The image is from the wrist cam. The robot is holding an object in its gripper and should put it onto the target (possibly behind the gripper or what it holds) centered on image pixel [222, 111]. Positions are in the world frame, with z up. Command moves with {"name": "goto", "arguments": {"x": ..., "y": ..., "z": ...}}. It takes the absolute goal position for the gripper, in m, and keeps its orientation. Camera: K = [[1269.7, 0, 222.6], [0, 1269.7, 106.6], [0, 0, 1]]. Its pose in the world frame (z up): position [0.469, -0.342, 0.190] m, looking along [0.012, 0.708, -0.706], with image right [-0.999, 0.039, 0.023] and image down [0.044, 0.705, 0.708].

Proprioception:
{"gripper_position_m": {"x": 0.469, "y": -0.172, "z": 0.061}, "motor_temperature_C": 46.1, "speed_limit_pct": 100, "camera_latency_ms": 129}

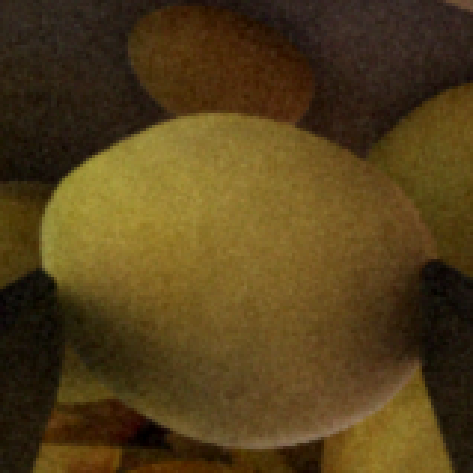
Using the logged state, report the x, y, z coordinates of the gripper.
{"x": 0.469, "y": -0.172, "z": 0.061}
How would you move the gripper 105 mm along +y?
{"name": "goto", "arguments": {"x": 0.469, "y": -0.067, "z": 0.061}}
